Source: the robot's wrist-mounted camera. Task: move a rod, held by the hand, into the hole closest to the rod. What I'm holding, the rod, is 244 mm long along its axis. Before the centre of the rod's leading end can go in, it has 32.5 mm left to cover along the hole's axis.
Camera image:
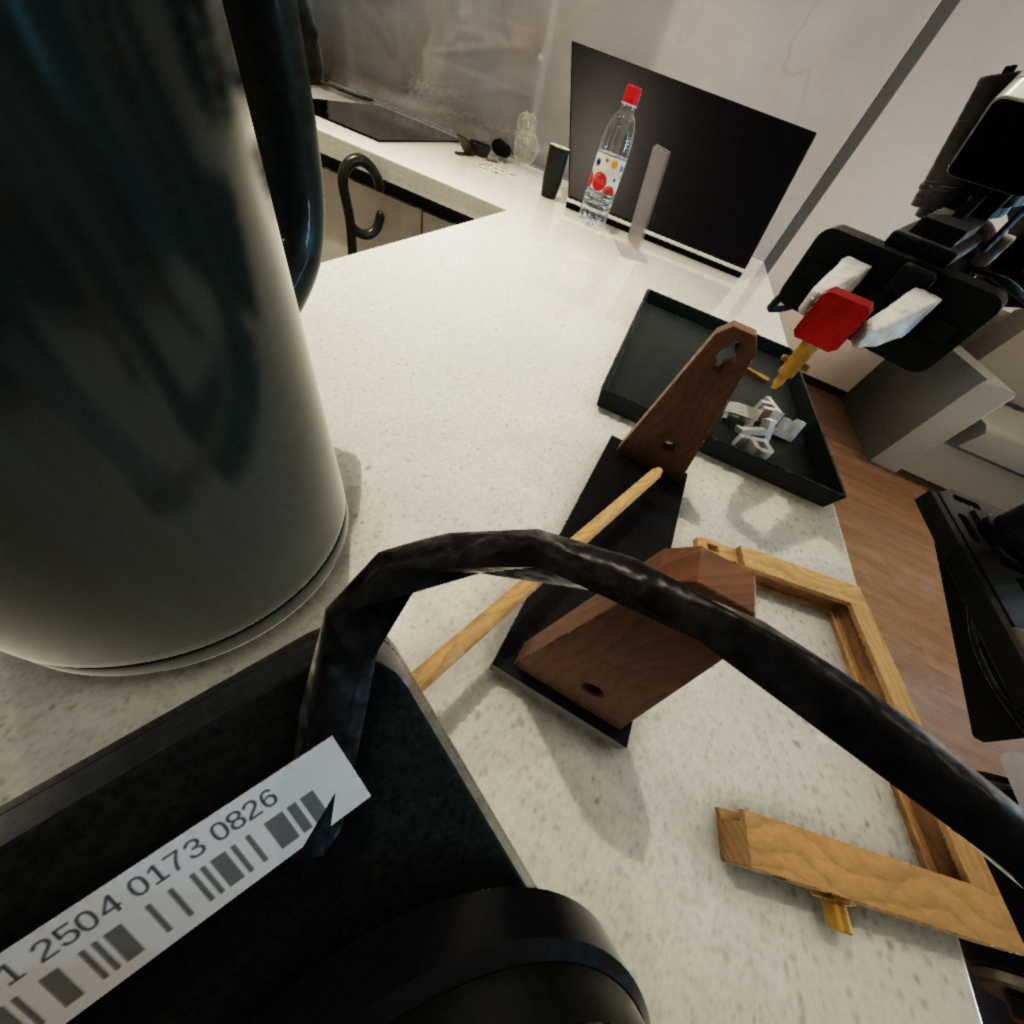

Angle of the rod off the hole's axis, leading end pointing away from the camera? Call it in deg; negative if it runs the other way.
+7
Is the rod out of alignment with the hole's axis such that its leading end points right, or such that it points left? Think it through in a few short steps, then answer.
Leading end at (659, 470)
50 mm back along its center line: (624, 500)
If it were straight, that would be at (644, 516)
The difference has a component of 23.9 px left
At about 1.71 px/mm, that's 23.9 / 1.71 = 14.0 mm
Its tail end leans asin(14.0 / 50) = 16° that way, so its leading end points right
Answer: right
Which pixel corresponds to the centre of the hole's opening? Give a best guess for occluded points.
(667, 446)
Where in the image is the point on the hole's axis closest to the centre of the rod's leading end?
(660, 470)
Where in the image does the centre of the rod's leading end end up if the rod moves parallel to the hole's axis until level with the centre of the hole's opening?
(666, 446)
